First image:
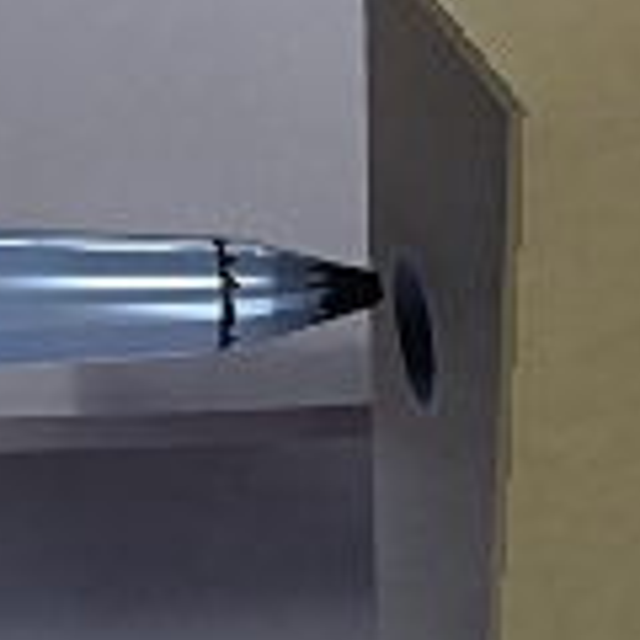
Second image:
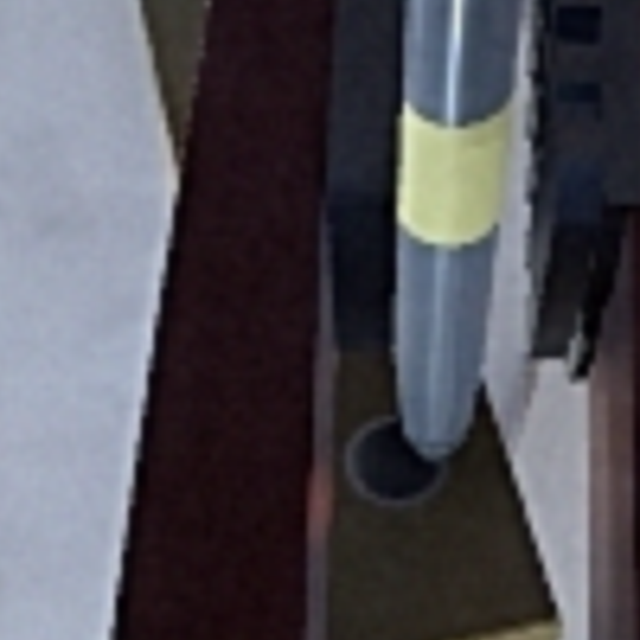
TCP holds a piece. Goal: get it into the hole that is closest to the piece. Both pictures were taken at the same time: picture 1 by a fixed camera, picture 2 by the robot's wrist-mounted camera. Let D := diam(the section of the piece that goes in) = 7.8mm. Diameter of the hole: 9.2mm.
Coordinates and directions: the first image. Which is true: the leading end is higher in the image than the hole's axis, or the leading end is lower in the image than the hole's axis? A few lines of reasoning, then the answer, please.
Leading end at [377, 287], hole at [413, 330]
Gap along the axis ≈ 1.3 mm
Pushed straight in, it lands at [397, 285]
Its miss has a component of 47.4 px up in the image
Scale that way ≈ 16.13 px/mm
Offset = 47.4 / 16.13 = 2.9 mm
Final answer: Higher
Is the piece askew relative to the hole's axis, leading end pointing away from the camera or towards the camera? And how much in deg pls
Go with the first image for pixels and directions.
Away, 5°
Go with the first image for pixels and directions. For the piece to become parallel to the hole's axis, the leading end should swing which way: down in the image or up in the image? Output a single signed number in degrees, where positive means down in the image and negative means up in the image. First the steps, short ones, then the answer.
Leading end at [377, 287]
20 mm back along its center line: [52, 297]
If it were straight, that would be at [54, 327]
The difference has a component of 29.4 px up in the image
At about 16.66 px/mm, that's 29.4 / 16.66 = 1.8 mm
Its back end leans asin(1.8 / 20) = 5° that way, so its leading end points down in the image
Final answer: -5
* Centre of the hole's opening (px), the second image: [397, 460]
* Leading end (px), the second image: [433, 454]
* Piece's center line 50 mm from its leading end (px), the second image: [448, 207]
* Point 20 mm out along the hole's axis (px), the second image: [395, 355]
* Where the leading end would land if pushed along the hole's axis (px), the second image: [433, 460]
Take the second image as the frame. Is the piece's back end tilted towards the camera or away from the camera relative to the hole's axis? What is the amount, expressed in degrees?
Towards, 7°
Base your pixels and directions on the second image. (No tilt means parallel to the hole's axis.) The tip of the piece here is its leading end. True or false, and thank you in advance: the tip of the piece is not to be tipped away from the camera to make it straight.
True
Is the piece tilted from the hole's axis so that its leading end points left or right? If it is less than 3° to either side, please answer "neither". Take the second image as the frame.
neither
